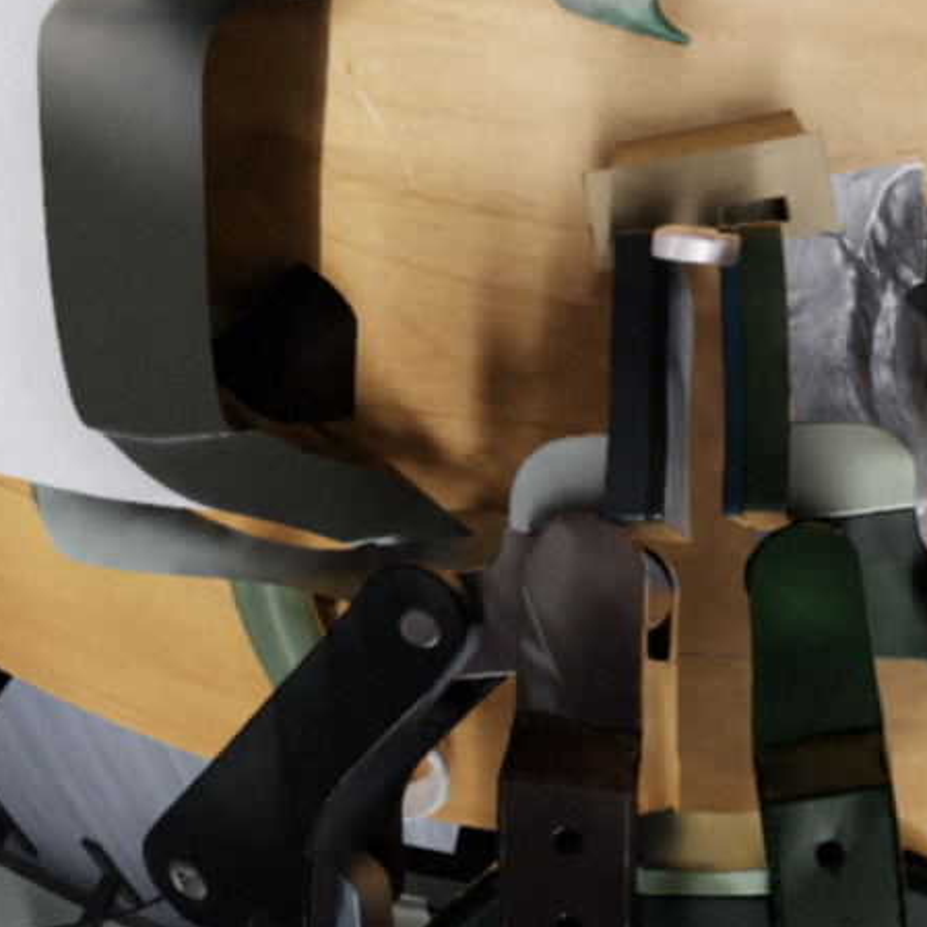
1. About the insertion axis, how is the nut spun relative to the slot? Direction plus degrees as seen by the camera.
CW 16°

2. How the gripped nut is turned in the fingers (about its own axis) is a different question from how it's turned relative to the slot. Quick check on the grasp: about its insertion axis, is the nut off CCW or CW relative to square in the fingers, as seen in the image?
CW

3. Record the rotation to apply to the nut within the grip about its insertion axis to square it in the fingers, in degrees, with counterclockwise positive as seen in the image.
+10°

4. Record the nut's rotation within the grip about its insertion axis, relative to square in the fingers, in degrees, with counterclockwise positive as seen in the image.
-10°

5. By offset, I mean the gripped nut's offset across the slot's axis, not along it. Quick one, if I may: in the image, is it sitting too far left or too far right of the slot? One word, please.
left

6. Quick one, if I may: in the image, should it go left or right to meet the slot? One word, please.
right

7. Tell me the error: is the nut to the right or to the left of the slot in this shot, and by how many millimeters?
To the left, 6.7 millimeters

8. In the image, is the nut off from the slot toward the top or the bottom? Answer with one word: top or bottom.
bottom

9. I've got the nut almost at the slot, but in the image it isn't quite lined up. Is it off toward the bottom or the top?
bottom
